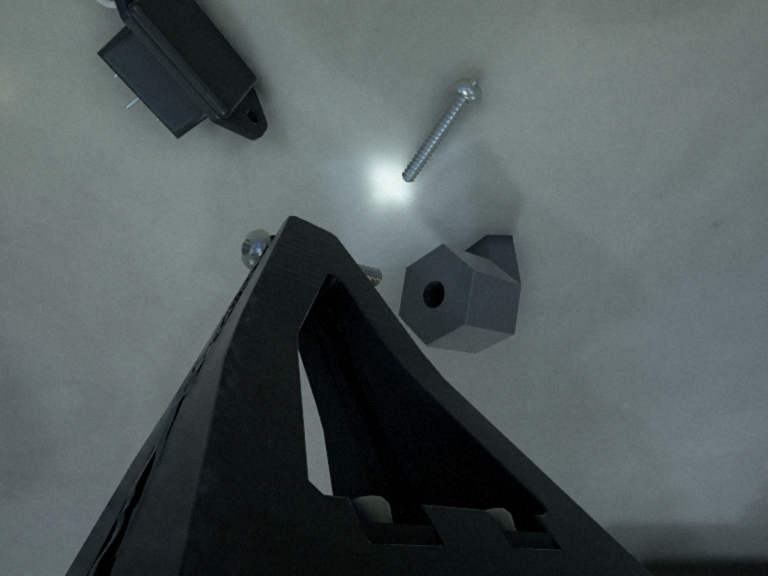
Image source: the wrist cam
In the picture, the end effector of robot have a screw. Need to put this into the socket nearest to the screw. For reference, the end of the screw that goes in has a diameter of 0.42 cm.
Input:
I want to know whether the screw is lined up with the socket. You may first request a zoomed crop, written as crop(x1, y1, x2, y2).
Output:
crop(300, 180, 500, 380)
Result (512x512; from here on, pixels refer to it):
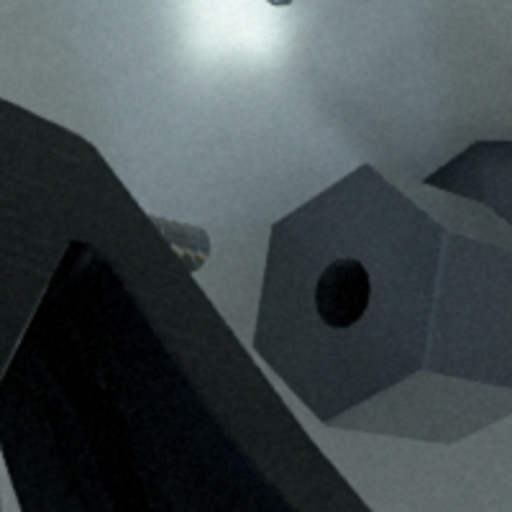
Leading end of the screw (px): (201, 251)
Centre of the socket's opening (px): (342, 293)
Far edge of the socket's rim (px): (316, 286)
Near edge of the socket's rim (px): (369, 299)
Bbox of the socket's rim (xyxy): [315, 257, 370, 328]
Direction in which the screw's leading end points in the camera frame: [0.71, 0.15, 0.68]
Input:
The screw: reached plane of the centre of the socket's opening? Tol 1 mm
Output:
No
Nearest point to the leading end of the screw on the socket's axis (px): (143, 243)
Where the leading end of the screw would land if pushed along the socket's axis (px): (400, 301)
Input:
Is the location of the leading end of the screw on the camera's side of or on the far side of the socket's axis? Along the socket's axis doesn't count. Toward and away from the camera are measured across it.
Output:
Camera's side
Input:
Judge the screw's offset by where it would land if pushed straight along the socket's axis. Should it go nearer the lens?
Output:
No
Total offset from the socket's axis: 8.0 mm
